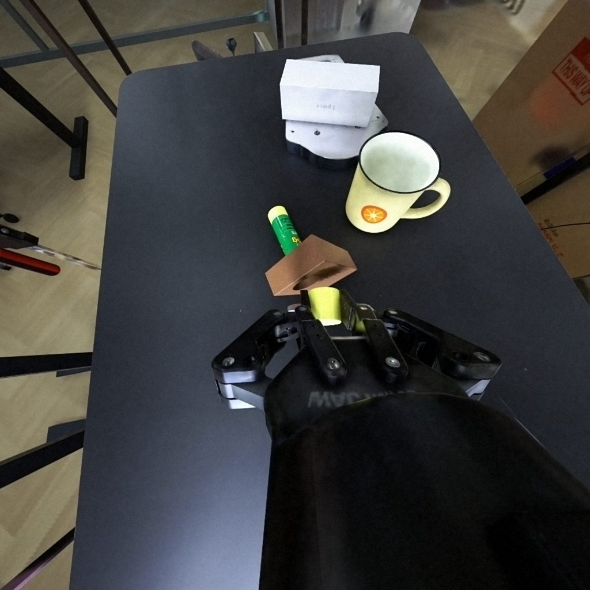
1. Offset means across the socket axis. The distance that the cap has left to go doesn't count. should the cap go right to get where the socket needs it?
no
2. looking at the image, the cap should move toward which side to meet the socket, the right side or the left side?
the left side
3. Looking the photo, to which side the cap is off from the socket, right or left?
Right
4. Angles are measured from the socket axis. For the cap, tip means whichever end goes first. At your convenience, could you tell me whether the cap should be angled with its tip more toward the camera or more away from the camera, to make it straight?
Toward
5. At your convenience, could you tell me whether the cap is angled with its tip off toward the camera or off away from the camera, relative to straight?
Away
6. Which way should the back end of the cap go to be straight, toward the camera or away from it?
Away from the camera, by 8°.
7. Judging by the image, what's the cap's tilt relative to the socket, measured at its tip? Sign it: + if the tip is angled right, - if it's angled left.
21°
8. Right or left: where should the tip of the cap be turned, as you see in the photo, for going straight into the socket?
left
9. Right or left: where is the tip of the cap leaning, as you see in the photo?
right
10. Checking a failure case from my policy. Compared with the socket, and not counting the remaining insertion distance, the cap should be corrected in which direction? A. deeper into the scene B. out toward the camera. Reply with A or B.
A
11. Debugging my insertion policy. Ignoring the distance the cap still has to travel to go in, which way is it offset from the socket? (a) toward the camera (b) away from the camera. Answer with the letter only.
a
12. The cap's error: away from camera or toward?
Toward the camera.
